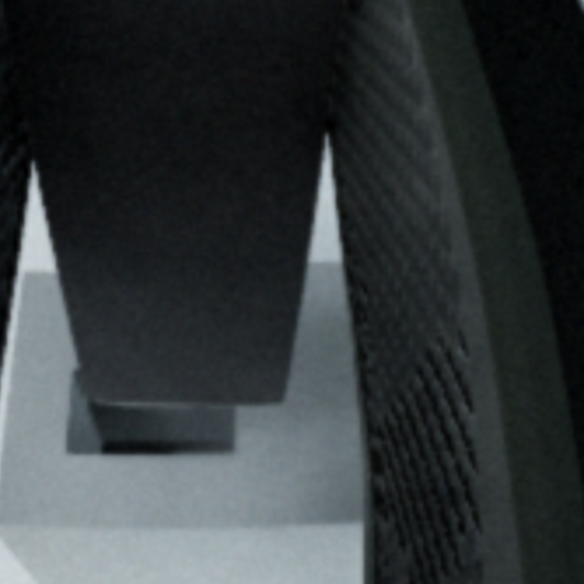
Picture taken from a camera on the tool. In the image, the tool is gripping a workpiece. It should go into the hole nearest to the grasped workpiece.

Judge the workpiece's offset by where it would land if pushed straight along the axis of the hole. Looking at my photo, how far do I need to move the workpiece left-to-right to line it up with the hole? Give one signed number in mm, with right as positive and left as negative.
-4.8 mm
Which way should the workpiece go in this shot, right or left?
It should go left.
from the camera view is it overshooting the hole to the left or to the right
to the right
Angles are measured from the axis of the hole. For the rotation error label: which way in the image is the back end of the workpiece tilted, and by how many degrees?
Right, 4°
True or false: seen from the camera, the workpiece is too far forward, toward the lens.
True
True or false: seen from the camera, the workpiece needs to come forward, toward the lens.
False
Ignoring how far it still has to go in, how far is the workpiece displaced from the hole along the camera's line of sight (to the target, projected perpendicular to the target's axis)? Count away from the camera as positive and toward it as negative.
-6.5 mm
